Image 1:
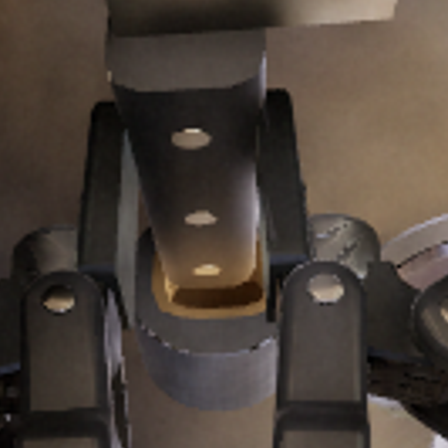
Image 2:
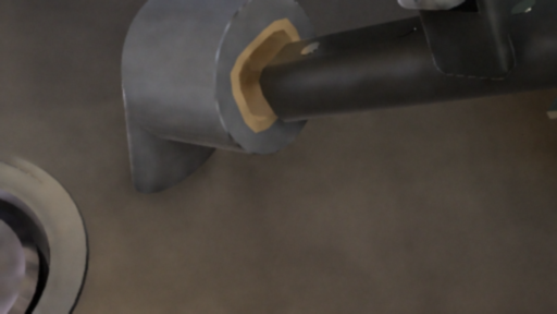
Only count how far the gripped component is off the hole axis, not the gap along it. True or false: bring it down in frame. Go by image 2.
False
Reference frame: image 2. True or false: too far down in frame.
True
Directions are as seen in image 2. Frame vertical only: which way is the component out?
Toward the bottom
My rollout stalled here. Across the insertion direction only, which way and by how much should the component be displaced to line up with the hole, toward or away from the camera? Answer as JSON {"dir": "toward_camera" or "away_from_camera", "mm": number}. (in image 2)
{"dir": "toward_camera", "mm": 3.9}
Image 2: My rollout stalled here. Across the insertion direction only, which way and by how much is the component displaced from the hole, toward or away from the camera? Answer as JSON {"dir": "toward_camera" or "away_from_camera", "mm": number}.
{"dir": "away_from_camera", "mm": 3.9}
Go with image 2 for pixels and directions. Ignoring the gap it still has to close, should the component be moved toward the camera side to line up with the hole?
Yes
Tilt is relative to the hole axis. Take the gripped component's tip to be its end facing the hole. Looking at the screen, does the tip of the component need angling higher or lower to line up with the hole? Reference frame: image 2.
Higher
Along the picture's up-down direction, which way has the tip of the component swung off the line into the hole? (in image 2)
Downward
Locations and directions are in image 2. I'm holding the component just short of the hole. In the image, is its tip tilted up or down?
Down
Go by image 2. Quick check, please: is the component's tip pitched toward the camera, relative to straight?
No
